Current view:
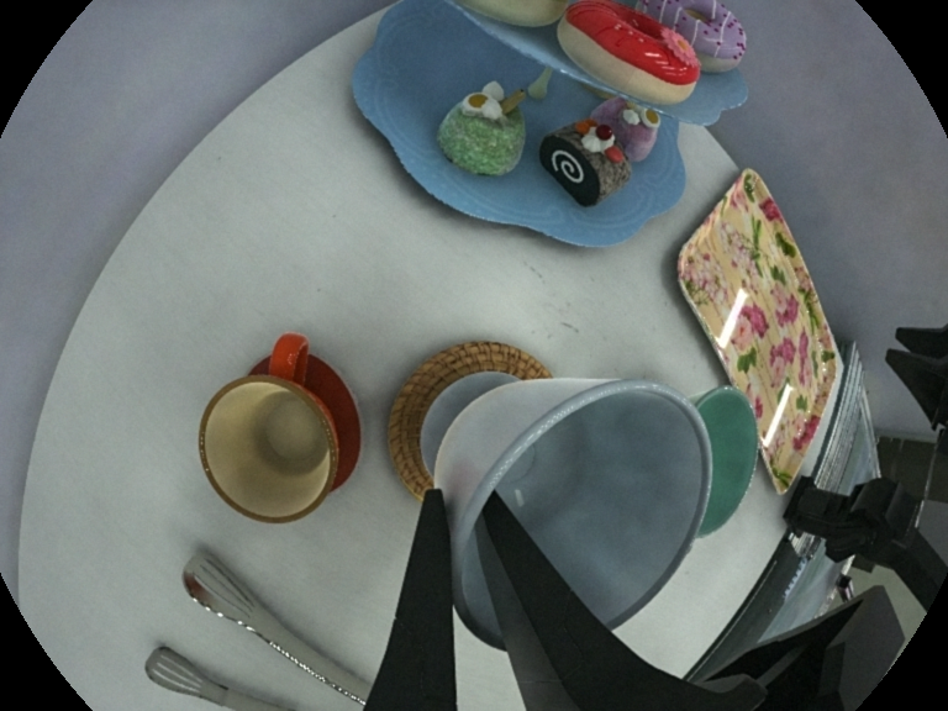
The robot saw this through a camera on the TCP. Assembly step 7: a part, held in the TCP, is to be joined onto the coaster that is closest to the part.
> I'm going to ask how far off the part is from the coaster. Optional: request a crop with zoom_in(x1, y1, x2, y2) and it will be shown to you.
zoom_in(240, 190, 680, 630)
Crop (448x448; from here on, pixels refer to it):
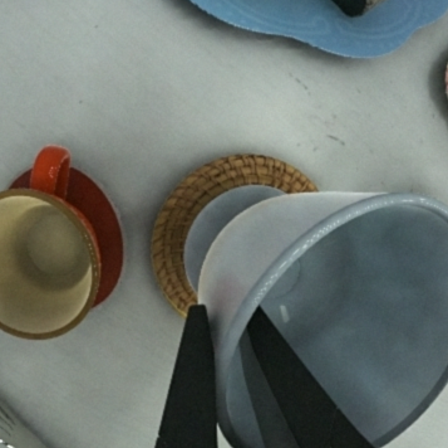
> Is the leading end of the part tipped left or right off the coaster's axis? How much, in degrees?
5.2° left
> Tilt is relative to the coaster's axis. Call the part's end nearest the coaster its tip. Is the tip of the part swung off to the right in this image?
No.
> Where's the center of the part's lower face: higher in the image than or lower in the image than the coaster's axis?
Higher
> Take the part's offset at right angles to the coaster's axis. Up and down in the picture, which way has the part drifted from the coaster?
Up
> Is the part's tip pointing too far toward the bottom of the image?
No
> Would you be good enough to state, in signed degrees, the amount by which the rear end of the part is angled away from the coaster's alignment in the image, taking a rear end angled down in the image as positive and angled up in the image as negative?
+5.7°
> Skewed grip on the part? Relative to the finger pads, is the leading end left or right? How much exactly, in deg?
6.0° left
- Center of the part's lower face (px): x=252, y=253
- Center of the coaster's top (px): x=250, y=251
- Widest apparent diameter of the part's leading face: 136 px
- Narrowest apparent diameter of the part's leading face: 122 px
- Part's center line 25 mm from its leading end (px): x=273, y=271
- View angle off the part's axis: 26.9°
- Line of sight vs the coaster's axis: 18.8°
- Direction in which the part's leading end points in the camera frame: [-0.31, -0.08, 0.95]
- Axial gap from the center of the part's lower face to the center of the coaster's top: 0.0314 m
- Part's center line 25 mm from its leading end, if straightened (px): x=268, y=265
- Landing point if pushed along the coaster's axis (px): x=237, y=241
